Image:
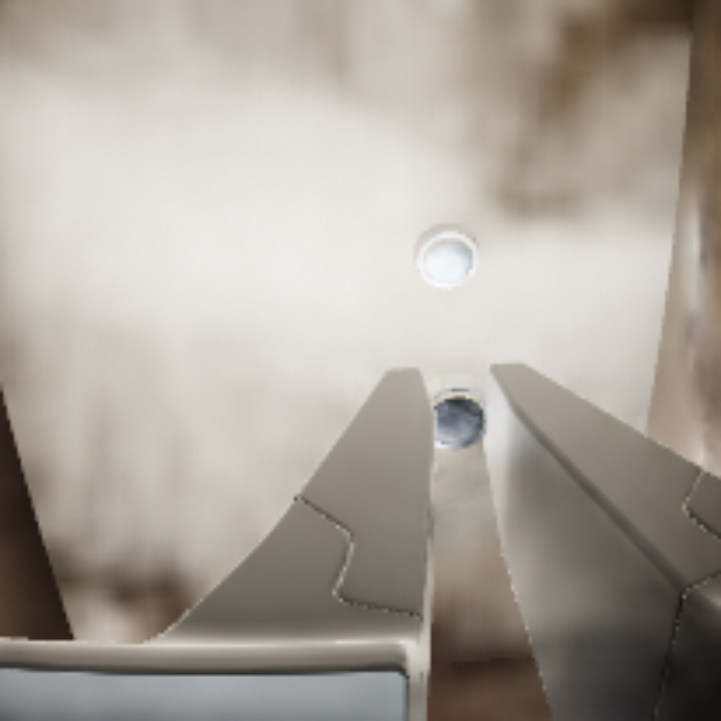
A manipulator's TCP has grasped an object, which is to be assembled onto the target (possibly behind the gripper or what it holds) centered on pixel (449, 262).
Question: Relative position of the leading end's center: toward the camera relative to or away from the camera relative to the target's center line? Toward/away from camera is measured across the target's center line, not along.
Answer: away

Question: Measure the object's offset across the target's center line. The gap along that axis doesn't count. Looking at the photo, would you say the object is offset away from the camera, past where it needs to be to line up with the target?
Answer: Yes

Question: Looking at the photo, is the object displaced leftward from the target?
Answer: Yes

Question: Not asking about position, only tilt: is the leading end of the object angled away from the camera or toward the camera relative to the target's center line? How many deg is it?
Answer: away, 5 degrees
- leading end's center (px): [452, 405]
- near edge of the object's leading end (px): [443, 373]
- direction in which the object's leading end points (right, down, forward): [-0.03, -0.33, 0.94]
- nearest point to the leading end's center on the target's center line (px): [479, 362]
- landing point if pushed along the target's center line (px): [427, 300]
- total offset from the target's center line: 6.3 mm
